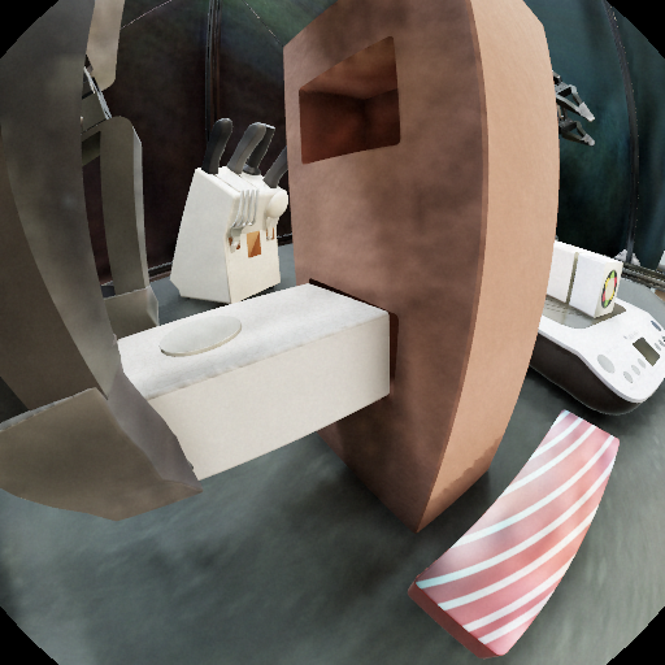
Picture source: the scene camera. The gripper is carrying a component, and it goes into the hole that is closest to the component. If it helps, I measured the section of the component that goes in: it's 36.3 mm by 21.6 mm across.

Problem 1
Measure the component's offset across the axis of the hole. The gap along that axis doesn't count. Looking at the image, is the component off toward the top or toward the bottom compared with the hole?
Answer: It's off toward the top of the image.

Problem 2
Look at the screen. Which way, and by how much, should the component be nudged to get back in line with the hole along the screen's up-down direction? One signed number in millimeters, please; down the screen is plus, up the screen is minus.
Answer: +0.9 mm

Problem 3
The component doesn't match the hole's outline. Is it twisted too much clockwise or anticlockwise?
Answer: anticlockwise

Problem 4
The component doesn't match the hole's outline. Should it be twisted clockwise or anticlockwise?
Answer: clockwise

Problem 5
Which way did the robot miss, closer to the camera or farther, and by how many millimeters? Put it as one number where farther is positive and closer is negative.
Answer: -2.6 mm

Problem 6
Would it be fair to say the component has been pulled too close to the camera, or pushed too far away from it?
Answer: pulled

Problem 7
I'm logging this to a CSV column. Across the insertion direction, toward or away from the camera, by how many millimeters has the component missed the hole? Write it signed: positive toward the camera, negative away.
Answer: 2.6
